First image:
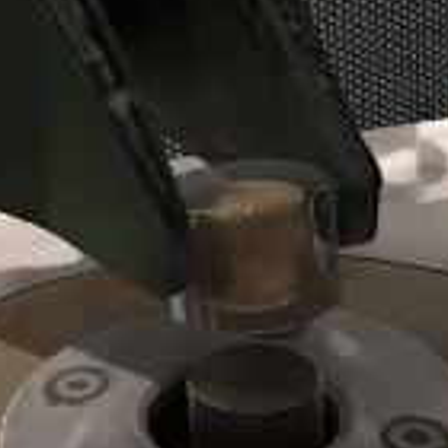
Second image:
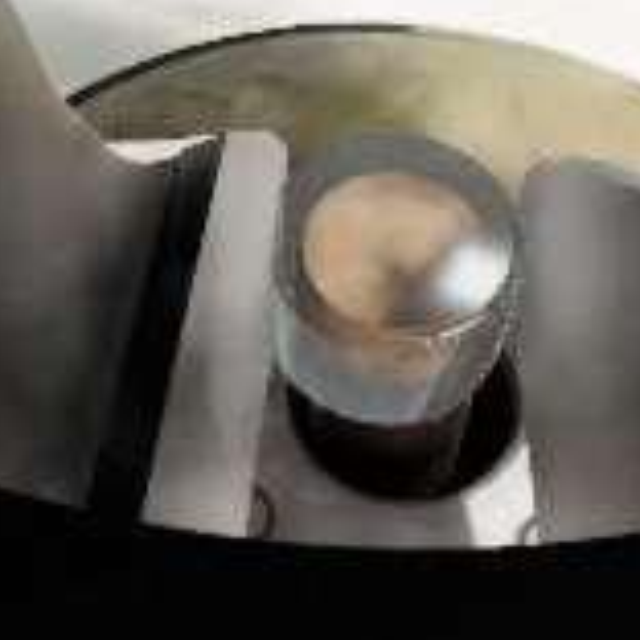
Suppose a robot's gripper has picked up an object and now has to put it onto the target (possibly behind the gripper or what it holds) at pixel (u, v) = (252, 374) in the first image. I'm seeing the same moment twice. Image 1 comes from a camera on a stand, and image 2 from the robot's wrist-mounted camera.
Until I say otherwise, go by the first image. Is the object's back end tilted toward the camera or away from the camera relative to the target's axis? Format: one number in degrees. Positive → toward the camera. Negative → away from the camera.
-4
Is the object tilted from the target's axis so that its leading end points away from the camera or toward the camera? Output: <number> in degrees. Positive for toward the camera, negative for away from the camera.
4
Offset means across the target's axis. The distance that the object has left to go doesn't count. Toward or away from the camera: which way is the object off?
Away from the camera
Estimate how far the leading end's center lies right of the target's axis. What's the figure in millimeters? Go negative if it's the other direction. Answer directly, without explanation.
0.5
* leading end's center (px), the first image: (252, 297)
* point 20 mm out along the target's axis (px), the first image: (245, 242)
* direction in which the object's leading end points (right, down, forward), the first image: [0.14, 0.97, 0.18]
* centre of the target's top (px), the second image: (396, 354)
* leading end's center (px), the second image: (384, 317)
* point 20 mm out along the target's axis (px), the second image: (410, 250)
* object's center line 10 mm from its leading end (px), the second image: (391, 270)
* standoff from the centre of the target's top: 10.4 mm
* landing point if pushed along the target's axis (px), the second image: (378, 368)
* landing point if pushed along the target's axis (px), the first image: (256, 364)
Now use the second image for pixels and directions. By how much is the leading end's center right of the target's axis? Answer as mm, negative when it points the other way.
-1.7
